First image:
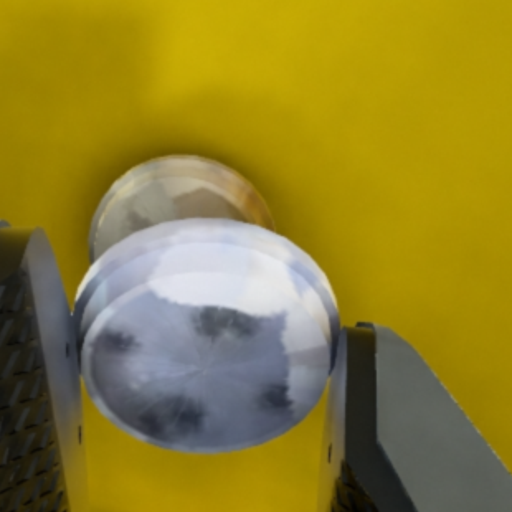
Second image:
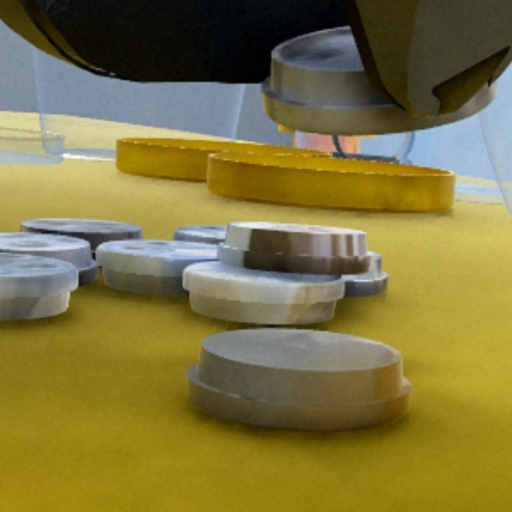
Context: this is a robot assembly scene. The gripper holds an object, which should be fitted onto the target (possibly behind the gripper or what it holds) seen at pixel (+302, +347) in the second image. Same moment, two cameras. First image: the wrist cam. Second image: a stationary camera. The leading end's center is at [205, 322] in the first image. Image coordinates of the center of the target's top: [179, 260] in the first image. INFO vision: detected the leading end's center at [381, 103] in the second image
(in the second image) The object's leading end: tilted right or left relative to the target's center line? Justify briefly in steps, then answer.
Leading end at [381, 103]
10 mm back along its center line: [373, 12]
If it were straight, that would be at [387, 11]
The difference has a component of 14.0 px left
At about 9.19 px/mm, that's 14.0 / 9.19 = 1.5 mm
Its rear end leans asin(1.5 / 10) = 9° that way, so its leading end points right
Answer: Right

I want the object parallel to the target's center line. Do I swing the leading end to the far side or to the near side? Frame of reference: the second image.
Near side

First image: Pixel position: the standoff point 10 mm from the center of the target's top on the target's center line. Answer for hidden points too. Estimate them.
[171, 290]

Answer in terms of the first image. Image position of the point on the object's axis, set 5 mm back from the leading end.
[205, 358]

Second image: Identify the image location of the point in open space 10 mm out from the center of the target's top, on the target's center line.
[307, 261]

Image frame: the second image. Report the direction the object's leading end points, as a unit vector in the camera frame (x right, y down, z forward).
[0.06, 0.90, 0.42]

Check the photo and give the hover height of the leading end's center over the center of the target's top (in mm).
28.4 mm

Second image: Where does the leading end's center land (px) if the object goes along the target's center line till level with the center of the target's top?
[363, 352]

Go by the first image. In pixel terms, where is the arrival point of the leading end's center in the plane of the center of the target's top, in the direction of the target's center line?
[220, 228]

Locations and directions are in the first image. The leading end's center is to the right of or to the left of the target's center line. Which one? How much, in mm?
Right, 4.4 mm
